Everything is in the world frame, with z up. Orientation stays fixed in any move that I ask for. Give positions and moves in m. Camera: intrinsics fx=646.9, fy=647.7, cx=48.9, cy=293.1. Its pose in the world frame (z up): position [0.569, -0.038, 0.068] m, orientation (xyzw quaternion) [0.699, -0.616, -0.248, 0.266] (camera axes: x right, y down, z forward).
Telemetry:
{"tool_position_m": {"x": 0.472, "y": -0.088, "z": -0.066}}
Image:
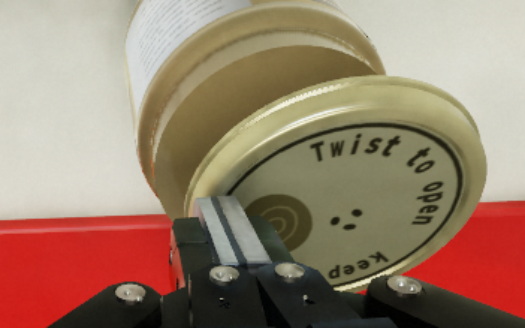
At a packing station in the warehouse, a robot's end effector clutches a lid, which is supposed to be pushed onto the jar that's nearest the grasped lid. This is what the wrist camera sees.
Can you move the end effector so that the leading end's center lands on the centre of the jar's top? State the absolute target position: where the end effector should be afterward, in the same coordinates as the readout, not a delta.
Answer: {"x": 0.472, "y": -0.078, "z": -0.081}
